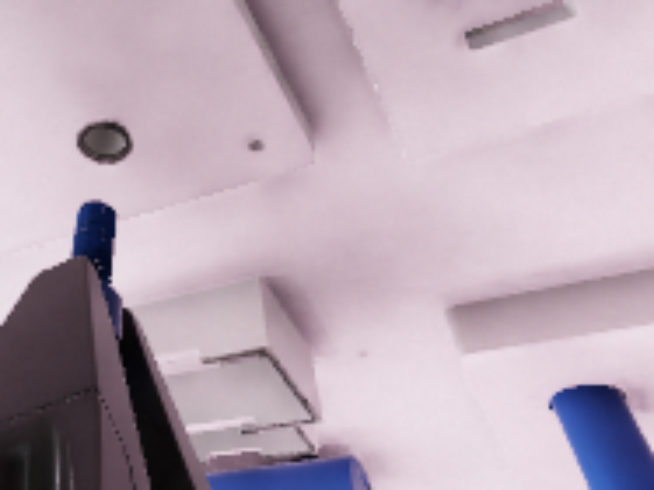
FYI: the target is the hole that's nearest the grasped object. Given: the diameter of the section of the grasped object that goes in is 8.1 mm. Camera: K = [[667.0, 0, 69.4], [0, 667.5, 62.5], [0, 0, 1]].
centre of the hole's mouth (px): (104, 142)
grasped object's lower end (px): (97, 213)
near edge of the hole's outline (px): (106, 127)
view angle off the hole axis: 44°
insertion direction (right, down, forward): [0.13, -0.59, 0.79]
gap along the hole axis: 16.8 mm
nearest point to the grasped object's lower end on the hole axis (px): (96, 200)
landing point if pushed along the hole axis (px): (104, 154)

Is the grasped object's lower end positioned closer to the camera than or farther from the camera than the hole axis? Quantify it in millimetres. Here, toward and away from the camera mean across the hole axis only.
farther, 3.7 mm

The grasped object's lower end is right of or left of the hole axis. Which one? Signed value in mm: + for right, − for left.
0.4

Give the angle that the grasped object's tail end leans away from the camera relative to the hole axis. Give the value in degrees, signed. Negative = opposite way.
-1
